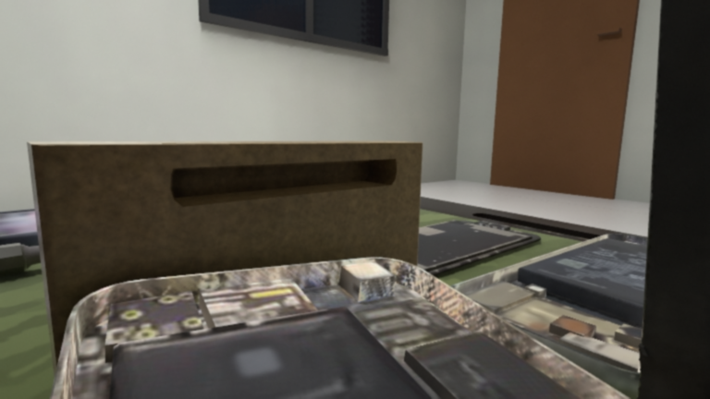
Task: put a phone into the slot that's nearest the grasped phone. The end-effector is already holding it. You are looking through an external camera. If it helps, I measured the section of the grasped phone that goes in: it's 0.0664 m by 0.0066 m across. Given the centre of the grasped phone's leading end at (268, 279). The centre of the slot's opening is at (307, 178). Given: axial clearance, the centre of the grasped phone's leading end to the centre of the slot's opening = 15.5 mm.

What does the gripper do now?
Tilt the phone's tail end 9.7° up in the image and 8.6° away from the camera, pivoting on its leading end. Twist it 2.7° counterclockwise, as seen from its tail end. Move the phone 2.48 cm up in the image and 1.16 cm away from the camera. Then guide it straight in.
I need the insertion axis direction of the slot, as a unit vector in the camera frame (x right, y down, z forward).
[-0.66, -0.14, 0.74]
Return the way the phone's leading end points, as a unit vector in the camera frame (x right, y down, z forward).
[-0.48, -0.25, 0.84]
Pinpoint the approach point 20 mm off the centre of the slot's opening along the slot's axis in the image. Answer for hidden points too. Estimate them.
(357, 187)
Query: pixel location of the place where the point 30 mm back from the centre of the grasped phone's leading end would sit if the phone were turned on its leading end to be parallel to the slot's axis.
(365, 334)
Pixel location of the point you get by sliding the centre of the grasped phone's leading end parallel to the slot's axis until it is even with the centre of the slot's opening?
(235, 260)
